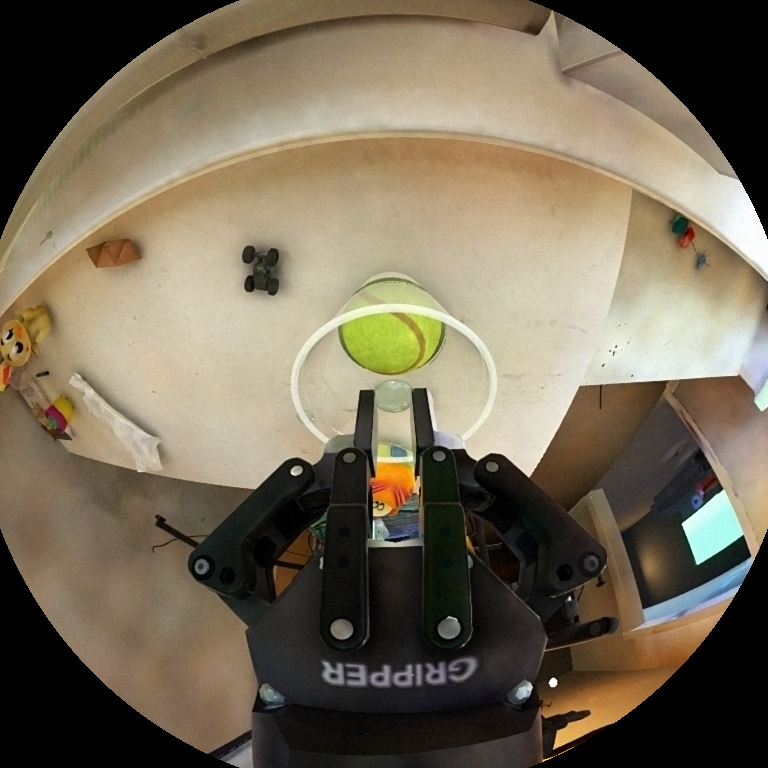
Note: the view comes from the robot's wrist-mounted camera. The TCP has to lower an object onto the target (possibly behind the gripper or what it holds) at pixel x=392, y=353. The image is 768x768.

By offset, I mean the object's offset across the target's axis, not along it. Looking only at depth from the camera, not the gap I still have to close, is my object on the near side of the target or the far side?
It's on the far side.
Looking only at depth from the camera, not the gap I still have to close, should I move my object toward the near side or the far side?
Toward the near side.
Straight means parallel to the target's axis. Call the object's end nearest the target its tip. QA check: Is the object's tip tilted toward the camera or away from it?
The tip is tilted 5° toward the camera.
